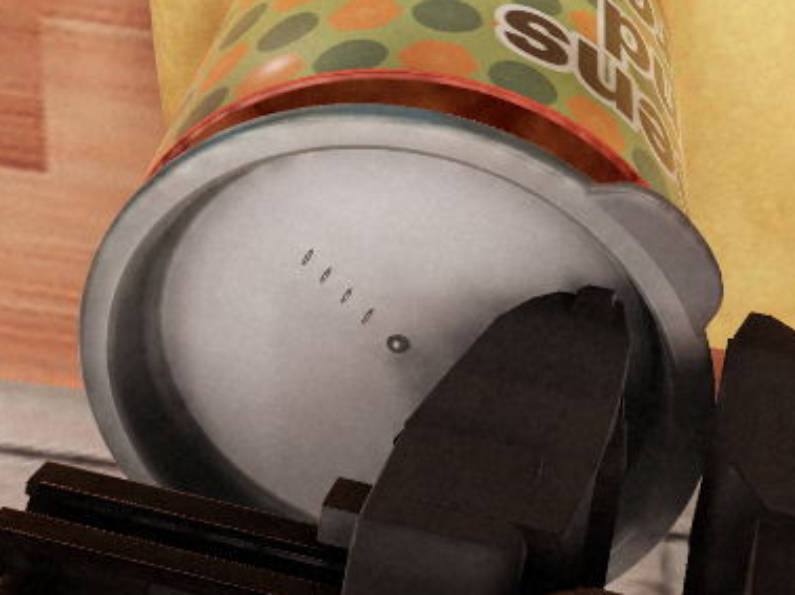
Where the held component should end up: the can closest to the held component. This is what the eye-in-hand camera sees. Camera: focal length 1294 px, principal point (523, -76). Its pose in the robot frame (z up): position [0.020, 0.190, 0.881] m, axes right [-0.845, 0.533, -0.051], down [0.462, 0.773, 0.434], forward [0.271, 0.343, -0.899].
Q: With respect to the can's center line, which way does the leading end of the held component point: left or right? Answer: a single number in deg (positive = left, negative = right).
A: -4
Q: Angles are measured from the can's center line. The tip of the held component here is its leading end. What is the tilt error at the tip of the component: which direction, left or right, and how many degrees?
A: Right, 4°
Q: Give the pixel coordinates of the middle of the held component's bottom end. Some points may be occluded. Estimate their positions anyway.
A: (401, 351)
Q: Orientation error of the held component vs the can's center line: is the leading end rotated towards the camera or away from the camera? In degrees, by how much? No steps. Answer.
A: Away, 3 deg
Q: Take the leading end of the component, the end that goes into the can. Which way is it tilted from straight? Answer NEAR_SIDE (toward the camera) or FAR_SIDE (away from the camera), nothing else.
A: FAR_SIDE
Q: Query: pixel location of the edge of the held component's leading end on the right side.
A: (656, 408)
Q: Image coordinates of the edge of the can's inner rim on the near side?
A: (448, 83)
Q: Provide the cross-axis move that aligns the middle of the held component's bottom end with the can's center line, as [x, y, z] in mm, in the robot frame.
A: [-0.9, -1.4, 0.0]
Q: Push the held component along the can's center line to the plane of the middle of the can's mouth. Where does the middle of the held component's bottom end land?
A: (405, 330)
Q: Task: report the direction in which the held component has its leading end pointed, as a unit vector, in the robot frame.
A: [-0.01, 0.09, -1.00]
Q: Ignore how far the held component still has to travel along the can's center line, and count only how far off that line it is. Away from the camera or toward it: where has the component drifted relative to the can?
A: Away from it
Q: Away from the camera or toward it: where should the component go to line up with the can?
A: Toward it
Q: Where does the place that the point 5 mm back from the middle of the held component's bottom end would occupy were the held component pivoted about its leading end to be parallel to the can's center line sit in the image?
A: (395, 386)
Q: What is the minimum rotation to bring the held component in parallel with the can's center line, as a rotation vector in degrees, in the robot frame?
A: [-5, -1, 0]
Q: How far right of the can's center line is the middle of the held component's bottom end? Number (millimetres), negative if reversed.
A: 0.3
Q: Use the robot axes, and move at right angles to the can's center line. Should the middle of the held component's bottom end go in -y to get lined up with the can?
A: Yes
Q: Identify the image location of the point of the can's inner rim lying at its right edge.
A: (681, 367)
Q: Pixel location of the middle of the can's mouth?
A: (404, 318)
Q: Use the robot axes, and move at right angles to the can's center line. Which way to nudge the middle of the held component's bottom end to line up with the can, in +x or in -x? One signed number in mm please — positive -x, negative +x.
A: 0.9
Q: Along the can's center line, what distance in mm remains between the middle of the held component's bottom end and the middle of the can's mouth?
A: 3.2 mm
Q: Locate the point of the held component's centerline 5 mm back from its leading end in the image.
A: (392, 383)
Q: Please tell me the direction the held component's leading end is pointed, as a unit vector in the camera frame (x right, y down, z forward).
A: [0.11, -0.37, 0.92]
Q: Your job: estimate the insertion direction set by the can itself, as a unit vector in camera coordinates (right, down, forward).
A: [0.05, -0.43, 0.90]
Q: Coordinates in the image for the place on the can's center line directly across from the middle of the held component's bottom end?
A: (400, 339)
